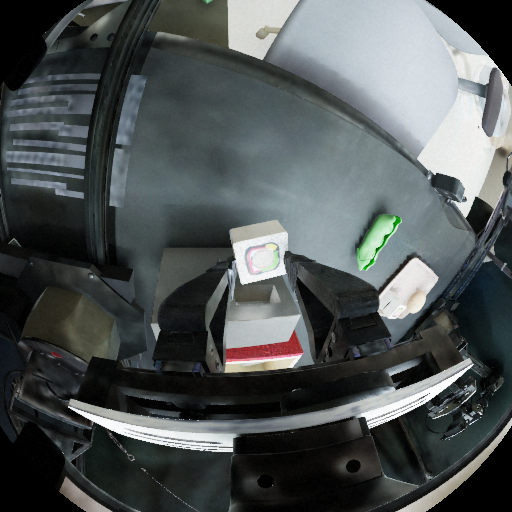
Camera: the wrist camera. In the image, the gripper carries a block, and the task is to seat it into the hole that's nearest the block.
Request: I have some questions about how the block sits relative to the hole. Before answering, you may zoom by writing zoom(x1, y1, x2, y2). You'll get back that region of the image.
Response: zoom(180, 220, 290, 330)
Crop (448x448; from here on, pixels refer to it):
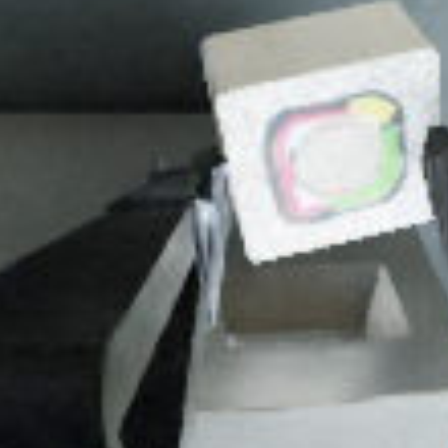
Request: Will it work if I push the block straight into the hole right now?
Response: No. Swing the block's tail end 14 degrees to the right and 3 degrees away from the viewer, pivoting on its leading end. Then push it straight in.
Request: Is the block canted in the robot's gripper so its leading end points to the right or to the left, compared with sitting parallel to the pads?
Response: right
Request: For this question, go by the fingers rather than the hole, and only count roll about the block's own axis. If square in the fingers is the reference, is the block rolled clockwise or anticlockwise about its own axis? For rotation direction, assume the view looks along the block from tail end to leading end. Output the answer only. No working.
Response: anticlockwise
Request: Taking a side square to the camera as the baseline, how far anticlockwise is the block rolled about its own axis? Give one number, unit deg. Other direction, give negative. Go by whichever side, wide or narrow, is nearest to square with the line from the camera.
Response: 11
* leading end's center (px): (333, 208)
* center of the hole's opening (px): (311, 302)
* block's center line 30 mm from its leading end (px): (318, 73)
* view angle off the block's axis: 51 degrees
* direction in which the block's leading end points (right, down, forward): [0.10, 0.81, 0.57]
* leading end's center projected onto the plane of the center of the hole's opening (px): (312, 303)
